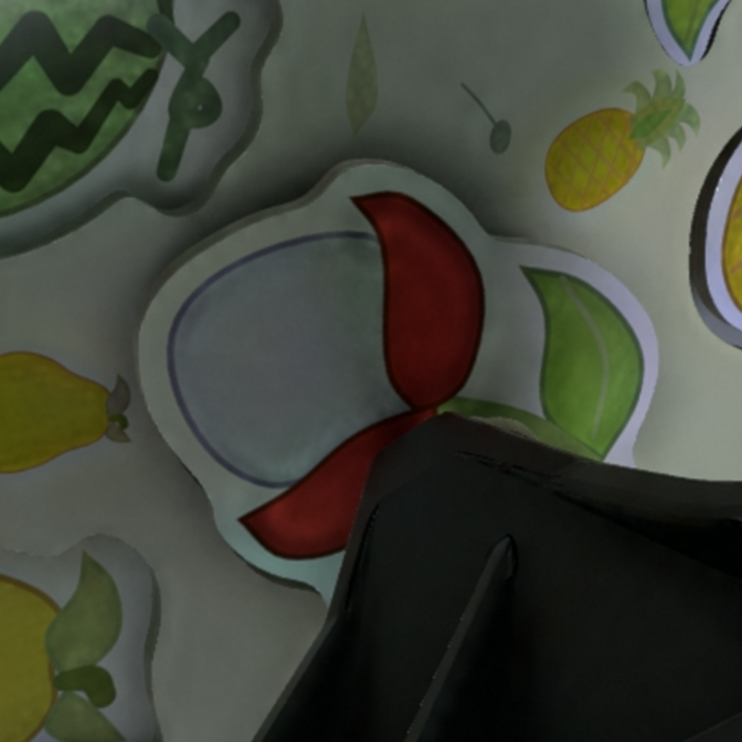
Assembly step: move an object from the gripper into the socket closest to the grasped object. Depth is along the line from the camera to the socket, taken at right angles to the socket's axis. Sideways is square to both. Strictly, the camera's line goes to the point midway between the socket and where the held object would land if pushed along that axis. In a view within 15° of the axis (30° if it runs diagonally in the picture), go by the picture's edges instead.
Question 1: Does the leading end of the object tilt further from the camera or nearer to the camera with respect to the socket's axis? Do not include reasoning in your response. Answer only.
Further
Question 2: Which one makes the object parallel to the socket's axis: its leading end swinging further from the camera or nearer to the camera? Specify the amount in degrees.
Nearer, 6°
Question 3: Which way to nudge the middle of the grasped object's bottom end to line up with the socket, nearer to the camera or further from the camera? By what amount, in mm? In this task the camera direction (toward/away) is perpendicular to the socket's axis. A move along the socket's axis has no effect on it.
Further, 5.4 mm
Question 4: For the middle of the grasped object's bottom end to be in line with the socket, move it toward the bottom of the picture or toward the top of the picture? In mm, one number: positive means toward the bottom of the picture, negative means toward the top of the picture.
1.0
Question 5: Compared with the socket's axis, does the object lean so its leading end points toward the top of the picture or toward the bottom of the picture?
Up
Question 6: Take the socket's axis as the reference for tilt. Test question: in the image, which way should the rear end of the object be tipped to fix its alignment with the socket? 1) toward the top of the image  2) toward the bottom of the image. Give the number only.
1
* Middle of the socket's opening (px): (435, 425)
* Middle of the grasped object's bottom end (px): (434, 414)
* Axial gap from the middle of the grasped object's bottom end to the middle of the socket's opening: 6.4 mm
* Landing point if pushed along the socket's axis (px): (411, 397)
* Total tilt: 8°
